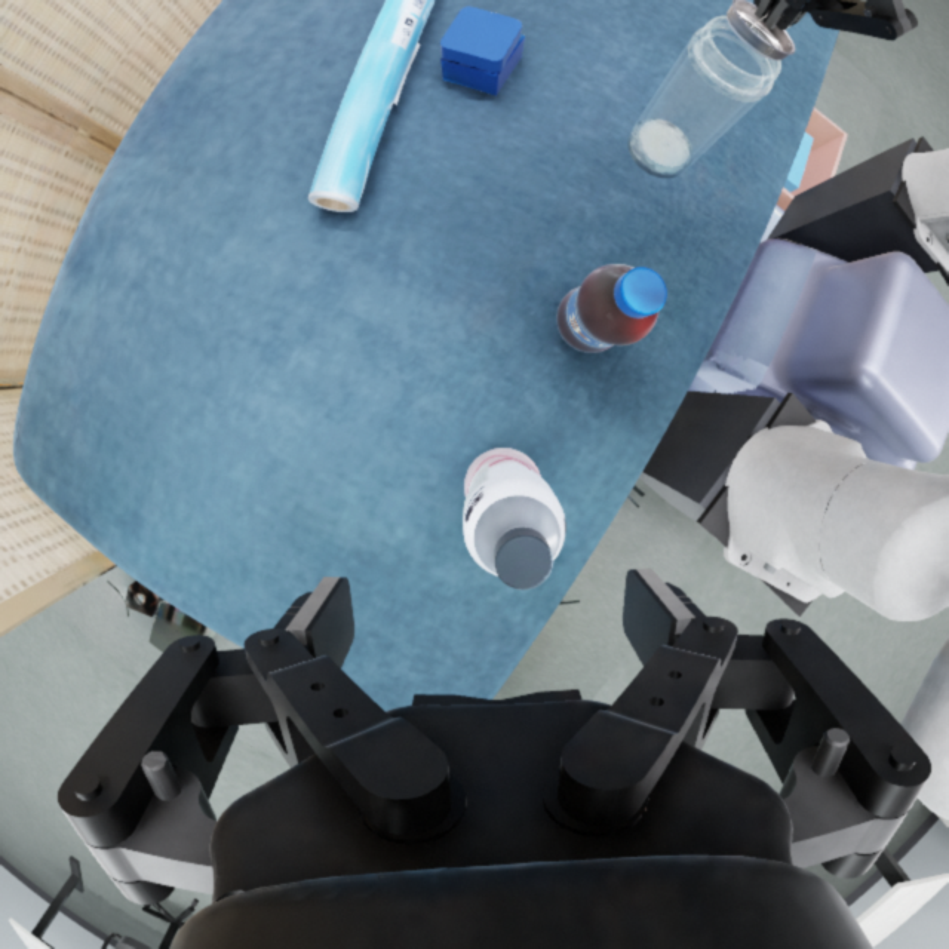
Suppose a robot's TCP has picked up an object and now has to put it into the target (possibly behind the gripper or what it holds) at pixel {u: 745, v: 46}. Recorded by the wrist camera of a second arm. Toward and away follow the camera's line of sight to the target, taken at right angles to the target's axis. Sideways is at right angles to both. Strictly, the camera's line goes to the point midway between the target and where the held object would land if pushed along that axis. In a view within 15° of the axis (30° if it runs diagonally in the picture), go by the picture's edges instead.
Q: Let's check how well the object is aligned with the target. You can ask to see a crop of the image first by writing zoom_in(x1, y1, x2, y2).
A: zoom_in(680, 0, 830, 150)
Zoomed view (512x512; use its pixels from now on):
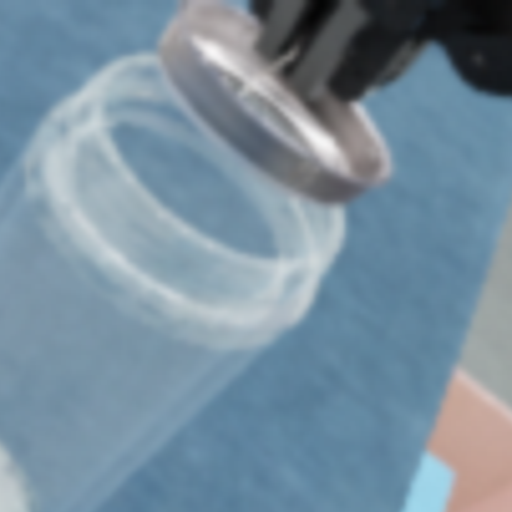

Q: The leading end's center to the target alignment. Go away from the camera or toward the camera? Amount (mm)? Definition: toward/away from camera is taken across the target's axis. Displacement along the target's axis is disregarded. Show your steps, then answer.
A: Leading end at (246, 129), target at (222, 158)
Gap along the axis ≈ 9.1 mm
Pushed straight in, it lands at (226, 151)
Its miss has a component of 7.2 px away from the camera
Scale that way ≈ 2.66 px/mm
Offset = 7.2 / 2.66 = 2.7 mm
=> toward, 2.7 mm

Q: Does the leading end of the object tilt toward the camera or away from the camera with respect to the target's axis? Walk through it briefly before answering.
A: If it were straight, the object would be seen about 52° from end-on
It's seen about 67° from end-on
Its back end leans 67 - 52 = 15° away from the camera, so its leading end points toward the camera
=> toward
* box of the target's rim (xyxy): [106, 63, 332, 259]
